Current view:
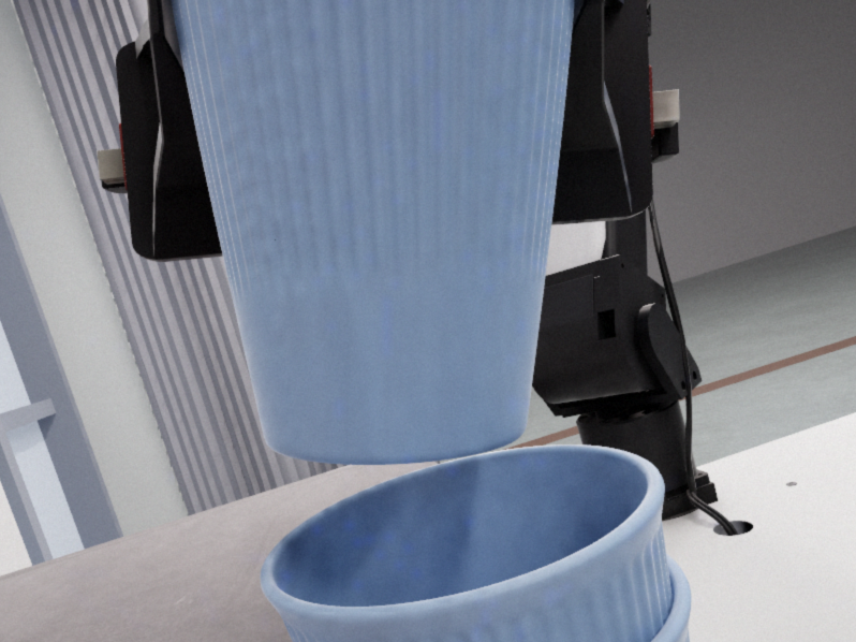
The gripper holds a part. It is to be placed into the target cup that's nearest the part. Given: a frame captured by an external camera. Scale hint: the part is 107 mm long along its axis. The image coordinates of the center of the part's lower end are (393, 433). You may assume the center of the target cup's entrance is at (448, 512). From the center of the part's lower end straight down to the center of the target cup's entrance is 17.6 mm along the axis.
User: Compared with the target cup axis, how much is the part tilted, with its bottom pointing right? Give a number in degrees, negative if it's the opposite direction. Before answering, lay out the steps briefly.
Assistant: Bottom at (393, 433)
50 mm back along its center line: (381, 194)
If it were straight, that would be at (326, 205)
The difference has a component of 55.5 px right
At about 4.89 px/mm, that's 55.5 / 4.89 = 11.3 mm
Its upper end leans asin(11.3 / 50) = 13° that way, so its bottom points left
=> -13
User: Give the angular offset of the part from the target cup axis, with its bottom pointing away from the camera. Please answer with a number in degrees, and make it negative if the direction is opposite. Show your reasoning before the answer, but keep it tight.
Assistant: If it were straight, the part would be seen about 79° from end-on
It's seen about 78° from end-on
Its upper end leans 79 - 78 = 1° closer to the camera, so its bottom points farther from the camera
=> +1
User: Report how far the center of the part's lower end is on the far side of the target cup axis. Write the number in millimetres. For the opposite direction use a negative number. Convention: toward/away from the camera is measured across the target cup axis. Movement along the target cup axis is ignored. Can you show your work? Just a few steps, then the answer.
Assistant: Bottom at (393, 433), target cup at (448, 512)
Gap along the axis ≈ 17.6 mm
Pushed straight in, it lands at (415, 508)
Its miss has a component of 11.9 px farther from the camera
Scale that way ≈ 1.44 px/mm
Offset = 11.9 / 1.44 = 8.3 mm
=> +8.3
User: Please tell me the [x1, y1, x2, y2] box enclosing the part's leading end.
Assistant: [266, 410, 526, 467]
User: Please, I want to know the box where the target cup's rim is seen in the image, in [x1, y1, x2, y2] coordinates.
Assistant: [270, 448, 646, 604]
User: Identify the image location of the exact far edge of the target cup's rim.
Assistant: (432, 468)
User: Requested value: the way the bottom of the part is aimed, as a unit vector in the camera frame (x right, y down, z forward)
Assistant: [0.07, 0.98, 0.18]
